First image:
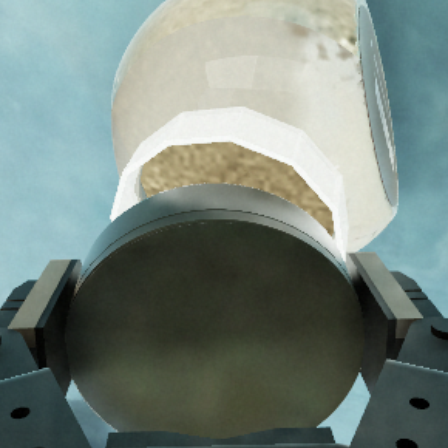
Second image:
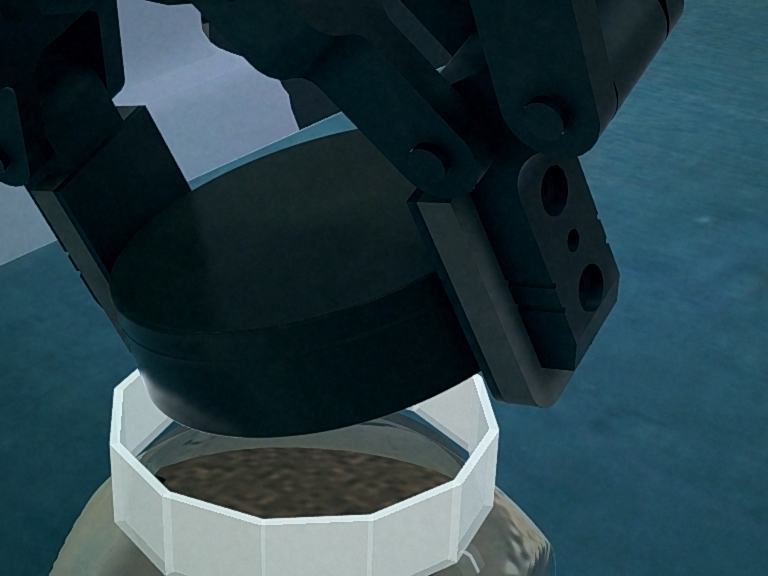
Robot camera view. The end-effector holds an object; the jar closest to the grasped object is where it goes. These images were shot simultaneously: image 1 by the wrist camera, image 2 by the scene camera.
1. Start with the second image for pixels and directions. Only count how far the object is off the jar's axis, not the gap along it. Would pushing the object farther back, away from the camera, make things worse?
Yes
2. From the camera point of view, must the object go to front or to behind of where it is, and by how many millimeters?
To front, 9 mm
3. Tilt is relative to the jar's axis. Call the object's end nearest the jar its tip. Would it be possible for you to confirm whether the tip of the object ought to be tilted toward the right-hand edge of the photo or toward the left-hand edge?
It ought to be tilted toward the left-hand edge.
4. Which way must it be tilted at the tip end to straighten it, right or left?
left
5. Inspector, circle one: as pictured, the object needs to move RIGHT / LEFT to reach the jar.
Left
